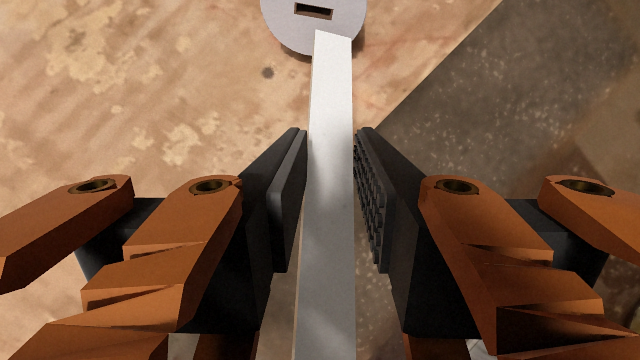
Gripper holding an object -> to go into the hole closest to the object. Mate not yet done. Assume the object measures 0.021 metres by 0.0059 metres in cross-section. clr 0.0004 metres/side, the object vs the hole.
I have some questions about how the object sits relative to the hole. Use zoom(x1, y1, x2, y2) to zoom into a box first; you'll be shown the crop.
zoom(230, 0, 430, 200)
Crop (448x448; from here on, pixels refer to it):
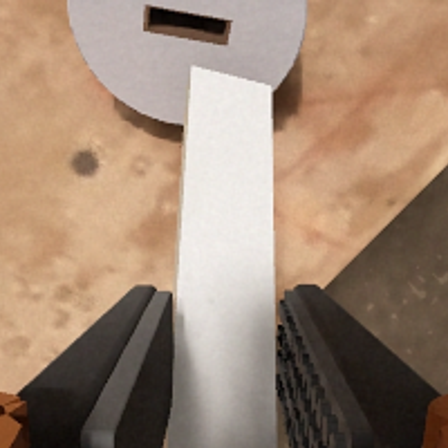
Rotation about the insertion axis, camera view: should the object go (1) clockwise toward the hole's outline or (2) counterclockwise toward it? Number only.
2
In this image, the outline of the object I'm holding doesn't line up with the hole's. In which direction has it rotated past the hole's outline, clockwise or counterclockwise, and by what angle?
Clockwise, 5°.
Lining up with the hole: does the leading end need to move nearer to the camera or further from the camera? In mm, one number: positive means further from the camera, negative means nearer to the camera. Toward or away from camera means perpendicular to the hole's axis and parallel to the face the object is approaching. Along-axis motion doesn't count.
3
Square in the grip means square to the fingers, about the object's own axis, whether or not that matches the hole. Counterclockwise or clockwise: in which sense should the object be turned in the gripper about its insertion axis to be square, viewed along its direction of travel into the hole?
Counterclockwise
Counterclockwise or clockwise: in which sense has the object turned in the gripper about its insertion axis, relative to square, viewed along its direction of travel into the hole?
Clockwise
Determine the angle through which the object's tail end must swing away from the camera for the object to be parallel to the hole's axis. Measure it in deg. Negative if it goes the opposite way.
-1
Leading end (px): [228, 86]
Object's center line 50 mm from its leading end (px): [224, 242]
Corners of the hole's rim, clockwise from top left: [149, 6], [227, 20], [223, 44], [147, 30]
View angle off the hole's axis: 33°
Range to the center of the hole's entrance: 19.4 cm
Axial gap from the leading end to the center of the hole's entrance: 27 mm
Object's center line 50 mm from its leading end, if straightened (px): [222, 239]
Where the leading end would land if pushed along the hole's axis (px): [231, 19]
